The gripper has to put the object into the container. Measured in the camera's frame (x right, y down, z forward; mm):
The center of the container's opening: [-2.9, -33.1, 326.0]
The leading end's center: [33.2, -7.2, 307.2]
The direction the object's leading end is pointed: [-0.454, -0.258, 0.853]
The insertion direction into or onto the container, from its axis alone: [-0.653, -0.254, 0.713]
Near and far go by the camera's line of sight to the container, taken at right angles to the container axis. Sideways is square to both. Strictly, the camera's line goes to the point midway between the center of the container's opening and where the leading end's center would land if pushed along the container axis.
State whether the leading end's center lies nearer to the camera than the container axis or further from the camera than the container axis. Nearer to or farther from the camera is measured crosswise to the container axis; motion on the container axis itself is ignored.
further
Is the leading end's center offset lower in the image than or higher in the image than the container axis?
lower
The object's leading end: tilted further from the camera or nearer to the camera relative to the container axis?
further
